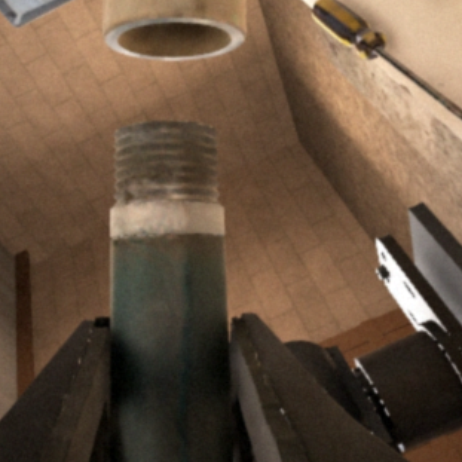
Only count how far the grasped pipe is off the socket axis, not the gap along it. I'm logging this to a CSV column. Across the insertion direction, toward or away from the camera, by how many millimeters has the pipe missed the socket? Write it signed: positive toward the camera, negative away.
-2

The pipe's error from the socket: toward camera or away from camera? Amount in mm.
Away from camera, 2 mm.

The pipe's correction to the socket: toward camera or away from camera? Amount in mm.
Toward camera, 2 mm.

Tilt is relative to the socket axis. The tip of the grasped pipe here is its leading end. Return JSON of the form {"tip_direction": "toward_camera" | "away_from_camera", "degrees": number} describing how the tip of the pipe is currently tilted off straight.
{"tip_direction": "away_from_camera", "degrees": 6.9}

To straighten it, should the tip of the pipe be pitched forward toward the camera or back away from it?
The tip should be pitched forward toward the camera.

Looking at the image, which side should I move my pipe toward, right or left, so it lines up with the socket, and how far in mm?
Right, 2 mm

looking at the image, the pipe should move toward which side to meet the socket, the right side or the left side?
the right side
